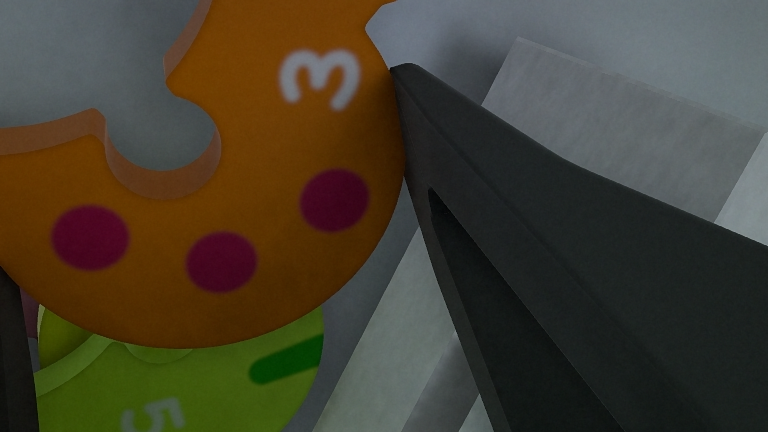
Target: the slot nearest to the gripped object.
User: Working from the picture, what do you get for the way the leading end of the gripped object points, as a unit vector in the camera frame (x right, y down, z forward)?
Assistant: [0.69, 0.54, 0.49]
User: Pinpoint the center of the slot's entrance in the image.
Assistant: (493, 311)
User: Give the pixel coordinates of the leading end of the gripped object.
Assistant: (343, 264)
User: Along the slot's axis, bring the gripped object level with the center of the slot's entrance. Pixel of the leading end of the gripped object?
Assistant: (494, 311)
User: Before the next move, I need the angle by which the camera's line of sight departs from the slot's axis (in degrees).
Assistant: 41
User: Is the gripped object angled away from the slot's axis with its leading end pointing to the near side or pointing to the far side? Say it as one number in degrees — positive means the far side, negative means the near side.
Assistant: -9
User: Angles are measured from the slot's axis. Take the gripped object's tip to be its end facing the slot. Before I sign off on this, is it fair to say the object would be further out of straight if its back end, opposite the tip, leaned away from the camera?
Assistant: Yes
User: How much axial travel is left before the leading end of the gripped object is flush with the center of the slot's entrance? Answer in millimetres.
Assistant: 31.3 mm
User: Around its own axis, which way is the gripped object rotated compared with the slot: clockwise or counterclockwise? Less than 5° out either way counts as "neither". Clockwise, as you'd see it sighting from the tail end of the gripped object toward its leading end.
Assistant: clockwise
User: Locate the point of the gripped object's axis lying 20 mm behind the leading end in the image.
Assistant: (225, 178)
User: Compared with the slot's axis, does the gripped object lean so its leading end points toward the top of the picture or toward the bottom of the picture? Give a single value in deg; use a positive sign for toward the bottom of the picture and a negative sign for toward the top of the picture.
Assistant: 16
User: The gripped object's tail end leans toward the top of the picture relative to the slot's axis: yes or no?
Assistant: yes
